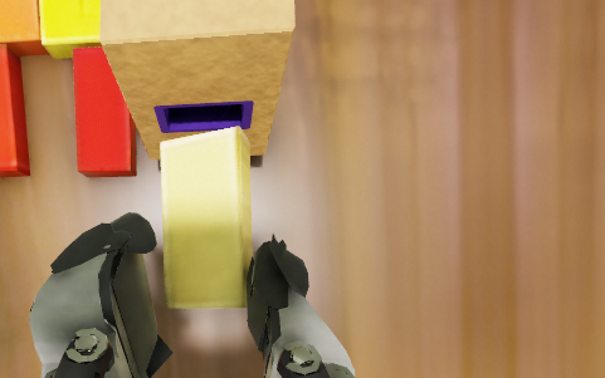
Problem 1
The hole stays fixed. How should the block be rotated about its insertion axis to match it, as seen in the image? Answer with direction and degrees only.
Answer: clockwise 17 degrees
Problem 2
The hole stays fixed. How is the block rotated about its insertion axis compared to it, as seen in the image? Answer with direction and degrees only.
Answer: counterclockwise 17 degrees
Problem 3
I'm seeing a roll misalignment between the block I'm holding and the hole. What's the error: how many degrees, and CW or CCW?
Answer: 17° CCW
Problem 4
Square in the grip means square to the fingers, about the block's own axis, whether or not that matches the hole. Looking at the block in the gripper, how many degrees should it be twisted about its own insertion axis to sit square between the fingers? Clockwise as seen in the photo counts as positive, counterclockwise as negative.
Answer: 20°
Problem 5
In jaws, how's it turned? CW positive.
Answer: -20°
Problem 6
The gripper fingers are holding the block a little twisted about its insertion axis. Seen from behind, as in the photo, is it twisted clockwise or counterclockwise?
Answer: Counterclockwise
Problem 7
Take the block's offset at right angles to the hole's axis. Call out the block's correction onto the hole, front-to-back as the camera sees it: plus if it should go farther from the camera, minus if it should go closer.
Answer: +12 mm
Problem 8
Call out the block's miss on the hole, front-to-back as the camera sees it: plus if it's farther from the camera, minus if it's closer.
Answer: -12 mm
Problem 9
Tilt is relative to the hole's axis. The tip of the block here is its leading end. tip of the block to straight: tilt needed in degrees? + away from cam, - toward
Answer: +6°
